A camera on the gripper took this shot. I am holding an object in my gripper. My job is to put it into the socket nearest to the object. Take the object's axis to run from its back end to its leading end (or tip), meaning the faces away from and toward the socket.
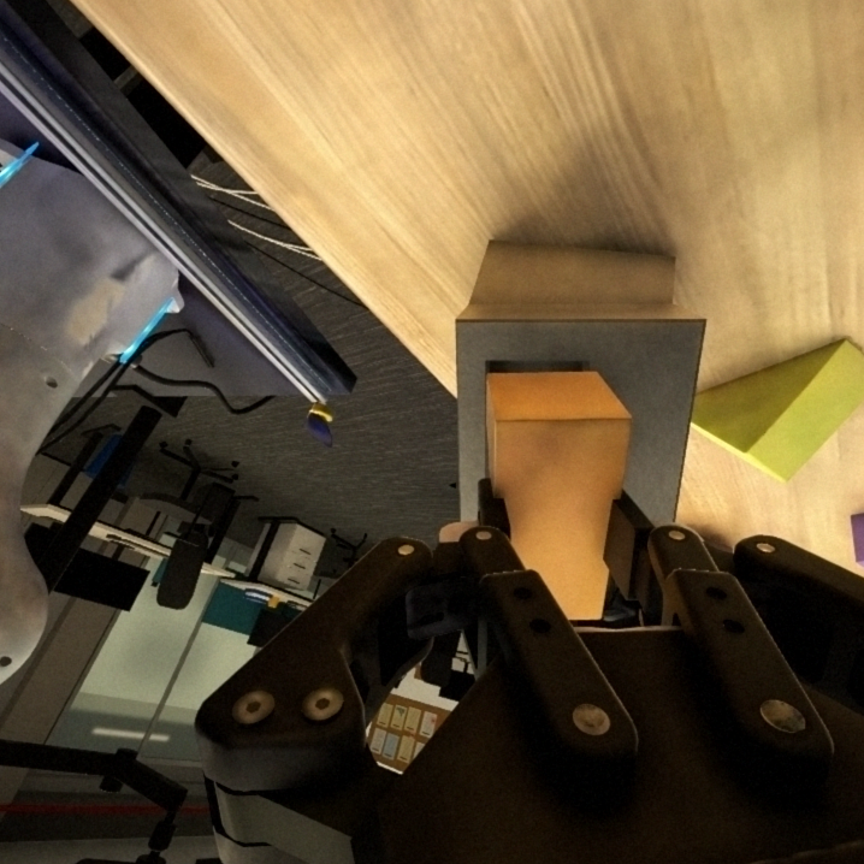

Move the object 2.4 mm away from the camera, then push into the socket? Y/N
No. Tilt the object's back end 7 deg left and 6 deg toward the camera, pivoting on its leading end. Then make that move, and guide it straight in.

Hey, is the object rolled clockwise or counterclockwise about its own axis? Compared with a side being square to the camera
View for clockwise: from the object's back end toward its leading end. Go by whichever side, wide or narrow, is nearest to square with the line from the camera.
clockwise

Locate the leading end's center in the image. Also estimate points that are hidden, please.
[535, 467]

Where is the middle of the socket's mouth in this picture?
[533, 454]

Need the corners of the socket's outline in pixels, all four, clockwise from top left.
[484, 359], [590, 360], [576, 538], [484, 534]

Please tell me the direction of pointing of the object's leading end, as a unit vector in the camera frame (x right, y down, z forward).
[-0.02, -0.45, 0.89]

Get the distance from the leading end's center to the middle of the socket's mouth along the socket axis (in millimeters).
17.6 mm

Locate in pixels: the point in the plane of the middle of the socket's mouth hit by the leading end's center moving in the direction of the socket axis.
[534, 448]

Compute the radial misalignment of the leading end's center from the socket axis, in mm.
2.5 mm
